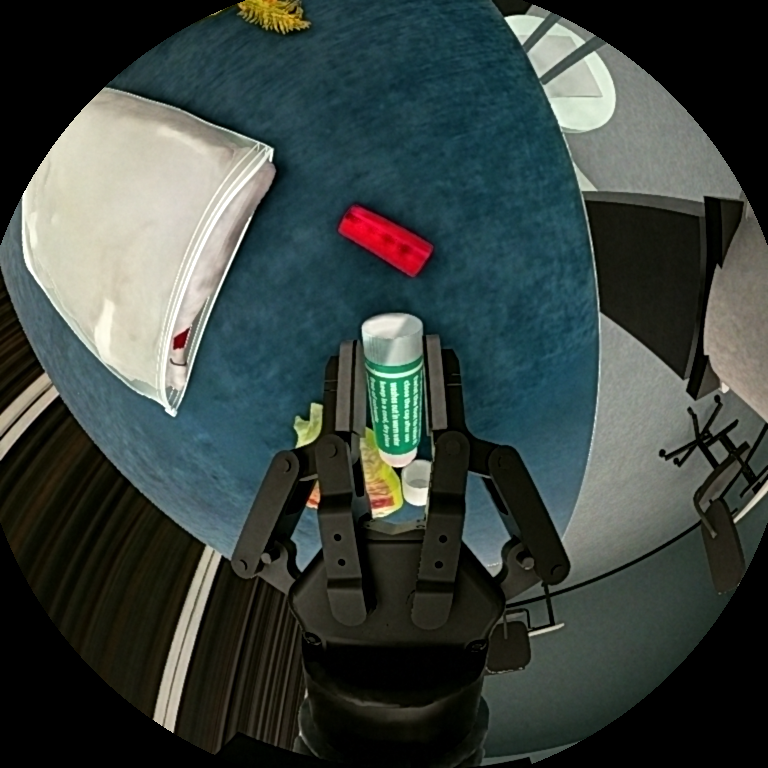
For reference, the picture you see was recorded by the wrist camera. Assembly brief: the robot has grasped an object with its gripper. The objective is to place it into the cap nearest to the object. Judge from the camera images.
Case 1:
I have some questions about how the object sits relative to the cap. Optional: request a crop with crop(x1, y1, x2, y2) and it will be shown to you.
crop(280, 300, 520, 540)
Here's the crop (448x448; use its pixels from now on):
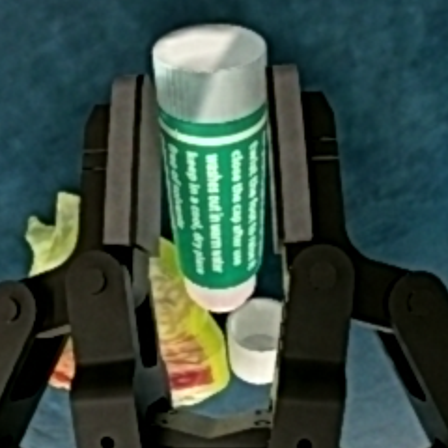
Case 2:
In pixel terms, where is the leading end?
(220, 289)
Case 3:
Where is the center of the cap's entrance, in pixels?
(261, 323)
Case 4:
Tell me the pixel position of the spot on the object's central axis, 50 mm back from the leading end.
(215, 170)
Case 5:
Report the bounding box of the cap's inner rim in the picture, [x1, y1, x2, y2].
[231, 301, 290, 347]
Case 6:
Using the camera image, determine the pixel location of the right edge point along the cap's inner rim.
(291, 322)
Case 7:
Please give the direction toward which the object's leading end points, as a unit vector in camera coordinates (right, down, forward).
[0.06, 0.80, 0.60]
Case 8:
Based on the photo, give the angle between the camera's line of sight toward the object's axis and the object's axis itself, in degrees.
38°
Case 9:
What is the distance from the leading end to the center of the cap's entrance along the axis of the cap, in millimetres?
30 mm
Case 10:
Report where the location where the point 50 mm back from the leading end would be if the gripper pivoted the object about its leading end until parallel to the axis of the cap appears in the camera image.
(214, 164)
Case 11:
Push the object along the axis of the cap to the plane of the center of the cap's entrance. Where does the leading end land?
(223, 342)
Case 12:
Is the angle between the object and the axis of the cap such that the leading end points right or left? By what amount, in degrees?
0°
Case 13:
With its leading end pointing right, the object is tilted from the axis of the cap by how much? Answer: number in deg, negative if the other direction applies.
0
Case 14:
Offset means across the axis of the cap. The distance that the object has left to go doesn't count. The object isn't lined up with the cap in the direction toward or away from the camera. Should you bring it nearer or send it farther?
Farther
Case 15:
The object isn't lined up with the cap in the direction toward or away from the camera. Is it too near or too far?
Too near
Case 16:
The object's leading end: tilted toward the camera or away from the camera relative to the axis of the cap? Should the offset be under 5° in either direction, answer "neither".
neither
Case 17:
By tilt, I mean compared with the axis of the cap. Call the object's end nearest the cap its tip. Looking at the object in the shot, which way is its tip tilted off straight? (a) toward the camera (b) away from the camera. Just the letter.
b
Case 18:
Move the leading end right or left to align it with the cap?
right
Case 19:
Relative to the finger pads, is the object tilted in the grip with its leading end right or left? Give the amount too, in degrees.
left, 3°
